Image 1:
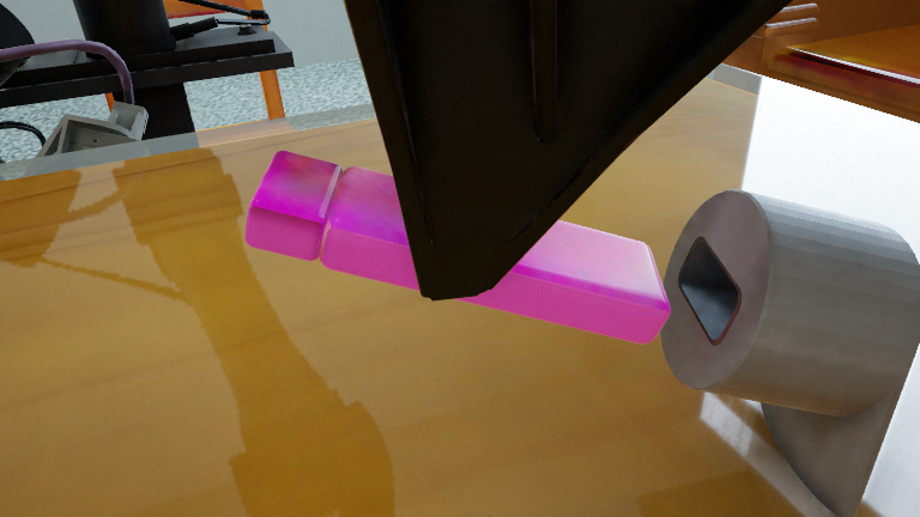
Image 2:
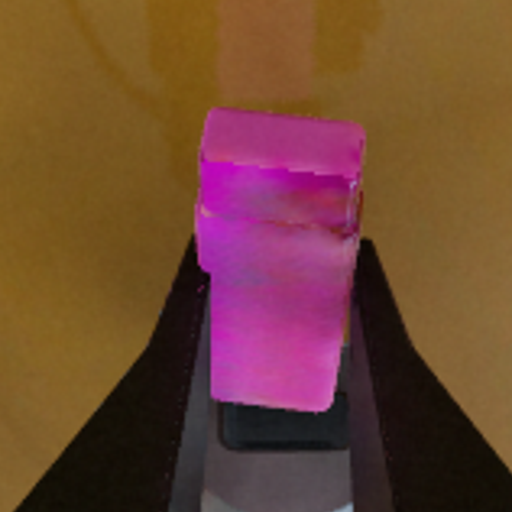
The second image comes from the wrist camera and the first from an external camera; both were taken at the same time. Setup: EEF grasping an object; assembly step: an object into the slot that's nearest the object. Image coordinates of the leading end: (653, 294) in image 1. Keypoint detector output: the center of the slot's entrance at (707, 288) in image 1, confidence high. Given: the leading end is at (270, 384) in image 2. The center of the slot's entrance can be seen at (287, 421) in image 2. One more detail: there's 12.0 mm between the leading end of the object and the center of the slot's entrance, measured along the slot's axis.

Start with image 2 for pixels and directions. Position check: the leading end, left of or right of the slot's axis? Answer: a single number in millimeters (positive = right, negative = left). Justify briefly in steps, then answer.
Leading end at (270, 384), slot at (287, 421)
Gap along the axis ≈ 12.0 mm
Pushed straight in, it lands at (270, 411)
Its miss has a component of 17.8 px left
Scale that way ≈ 5.23 px/mm
Offset = 17.8 / 5.23 = 3.4 mm
=> -3.4

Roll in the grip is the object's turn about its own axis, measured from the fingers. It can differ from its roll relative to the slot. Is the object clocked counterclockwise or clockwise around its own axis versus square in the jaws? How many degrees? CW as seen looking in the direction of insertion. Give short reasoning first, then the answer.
Across its leading end, its midline runs from (210, 376) to (331, 391)
Square in the fingers, that would run from (210, 382) to (331, 385)
So it's rolled about 6° clockwise
=> clockwise, 6°

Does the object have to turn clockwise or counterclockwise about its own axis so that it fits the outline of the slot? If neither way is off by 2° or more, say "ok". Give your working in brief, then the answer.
Across its leading end, its midline runs from (210, 376) to (331, 391)
Matched to the slot, that would run from (210, 384) to (331, 384)
So it's rolled about 8° clockwise
=> counterclockwise

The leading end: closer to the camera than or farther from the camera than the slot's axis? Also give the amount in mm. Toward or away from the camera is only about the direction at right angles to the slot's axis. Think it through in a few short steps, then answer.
Image 2: leading end at (270, 384), slot at (287, 421)
Image 1: leading end at (653, 294), slot at (707, 288)
Let g be the gap along the axis, d the offset away from image 2's camera, and s the offset to the right in image 2
s ≈ -3.4 mm
In image 2 it looks 6.6 mm out along the axis: 0.41 g + 0.91 d + 0.02 s = 6.6
In image 1 it looks 9.6 mm out along the axis: 0.88 g + 0.24 d + 0.41 s = 9.6
Solving: g = 12.0 mm, d = 1.9 mm
=> farther, 1.9 mm

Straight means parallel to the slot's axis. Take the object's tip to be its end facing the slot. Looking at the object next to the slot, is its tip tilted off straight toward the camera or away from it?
Its tip is tilted off away from the camera.

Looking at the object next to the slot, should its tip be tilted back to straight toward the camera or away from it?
Its tip should be tilted back toward the camera.

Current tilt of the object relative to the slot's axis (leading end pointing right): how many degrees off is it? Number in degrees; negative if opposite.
0
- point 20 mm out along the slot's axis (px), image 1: (615, 268)
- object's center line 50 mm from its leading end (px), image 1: (411, 232)
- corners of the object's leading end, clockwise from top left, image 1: (653, 242), (678, 313), (653, 350), (632, 278)
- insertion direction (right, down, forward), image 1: [0.97, 0.20, 0.14]
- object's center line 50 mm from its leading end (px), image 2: (277, 250)
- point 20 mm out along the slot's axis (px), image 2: (290, 375)
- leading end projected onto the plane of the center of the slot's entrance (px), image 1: (708, 305)
